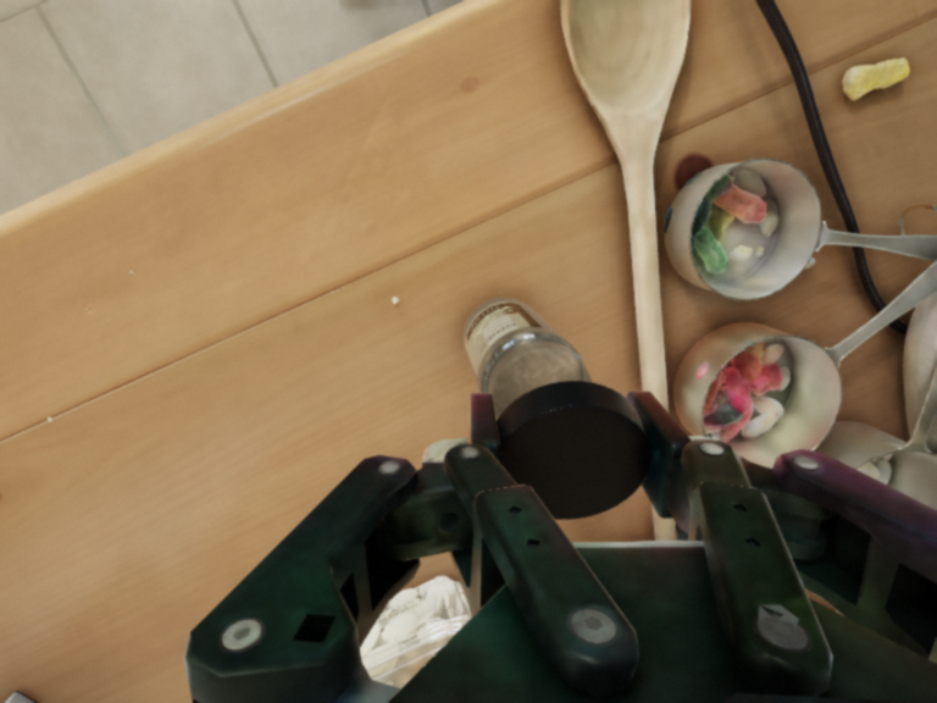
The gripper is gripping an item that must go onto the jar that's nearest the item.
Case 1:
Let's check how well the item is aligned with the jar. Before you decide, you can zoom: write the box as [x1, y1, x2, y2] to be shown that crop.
[380, 260, 690, 570]
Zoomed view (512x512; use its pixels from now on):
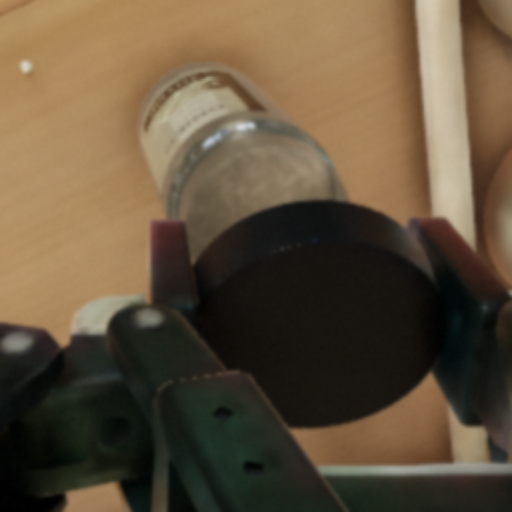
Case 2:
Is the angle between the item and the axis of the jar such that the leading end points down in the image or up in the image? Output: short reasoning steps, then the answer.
Leading end at (306, 298)
10 mm back along its center line: (315, 340)
If it were straight, that would be at (323, 325)
The difference has a component of 16.3 px down in the image
At about 5.51 px/mm, that's 16.3 / 5.51 = 3.0 mm
Its rear end leans asin(3.0 / 10) = 17° that way, so its leading end points up in the image
Answer: up
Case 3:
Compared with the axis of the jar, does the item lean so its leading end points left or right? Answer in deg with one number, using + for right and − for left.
+5
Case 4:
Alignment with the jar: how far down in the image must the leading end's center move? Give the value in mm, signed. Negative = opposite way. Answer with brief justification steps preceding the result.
Leading end at (306, 298), jar at (269, 227)
Gap along the axis ≈ 31.5 mm
Pushed straight on, it lands at (265, 233)
Its miss has a component of 5.6 px down in the image
Scale that way ≈ 4.51 px/mm
Offset = 5.6 / 4.51 = 1.2 mm
Answer: -1.2
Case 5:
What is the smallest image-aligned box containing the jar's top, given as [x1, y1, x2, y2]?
[184, 145, 352, 305]
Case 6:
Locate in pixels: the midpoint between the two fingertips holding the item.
(291, 260)
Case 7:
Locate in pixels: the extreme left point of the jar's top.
(184, 231)
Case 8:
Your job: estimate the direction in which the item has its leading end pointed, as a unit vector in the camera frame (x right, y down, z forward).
[0.00, -0.55, 0.84]
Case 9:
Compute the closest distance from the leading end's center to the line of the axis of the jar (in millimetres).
1.5 mm
